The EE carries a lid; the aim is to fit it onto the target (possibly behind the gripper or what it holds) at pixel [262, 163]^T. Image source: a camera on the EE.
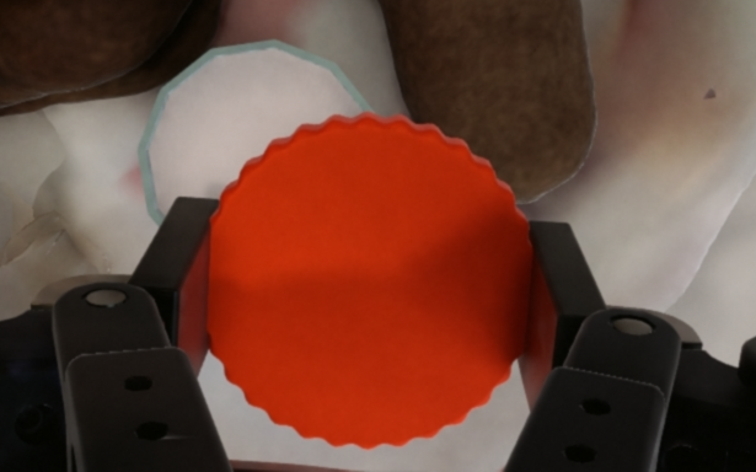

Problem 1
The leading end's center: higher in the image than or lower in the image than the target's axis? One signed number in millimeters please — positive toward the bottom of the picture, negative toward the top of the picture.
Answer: 15.8
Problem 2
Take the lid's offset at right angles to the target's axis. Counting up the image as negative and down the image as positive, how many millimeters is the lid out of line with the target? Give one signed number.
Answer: +15.8 mm
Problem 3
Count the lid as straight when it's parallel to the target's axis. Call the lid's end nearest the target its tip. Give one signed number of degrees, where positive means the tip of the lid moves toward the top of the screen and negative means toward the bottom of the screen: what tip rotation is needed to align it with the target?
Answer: -7
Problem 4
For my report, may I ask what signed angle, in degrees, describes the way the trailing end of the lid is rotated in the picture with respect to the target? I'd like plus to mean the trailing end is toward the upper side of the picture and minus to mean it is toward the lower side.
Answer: -7°
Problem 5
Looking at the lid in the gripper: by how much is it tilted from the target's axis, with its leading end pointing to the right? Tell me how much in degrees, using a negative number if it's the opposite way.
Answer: 5
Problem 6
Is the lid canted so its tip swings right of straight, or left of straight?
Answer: Right
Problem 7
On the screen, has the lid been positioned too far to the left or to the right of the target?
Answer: It has been positioned too far to the right.
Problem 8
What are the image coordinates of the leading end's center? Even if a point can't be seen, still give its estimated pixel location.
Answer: (368, 275)
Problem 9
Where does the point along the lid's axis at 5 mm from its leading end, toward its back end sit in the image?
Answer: (367, 284)
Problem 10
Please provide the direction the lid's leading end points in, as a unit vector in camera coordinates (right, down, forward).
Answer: [-0.01, -0.19, 0.98]
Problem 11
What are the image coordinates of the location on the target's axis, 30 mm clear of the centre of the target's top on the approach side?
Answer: (258, 172)
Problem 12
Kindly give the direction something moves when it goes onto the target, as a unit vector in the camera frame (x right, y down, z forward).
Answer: [-0.10, -0.06, 0.99]
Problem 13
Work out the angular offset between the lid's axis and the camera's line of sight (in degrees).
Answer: 16
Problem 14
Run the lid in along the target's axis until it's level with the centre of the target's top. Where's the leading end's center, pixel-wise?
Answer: (353, 246)
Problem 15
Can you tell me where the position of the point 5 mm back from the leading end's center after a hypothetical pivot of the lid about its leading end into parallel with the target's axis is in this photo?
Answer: (370, 280)
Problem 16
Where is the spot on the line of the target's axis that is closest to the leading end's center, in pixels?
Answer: (257, 175)
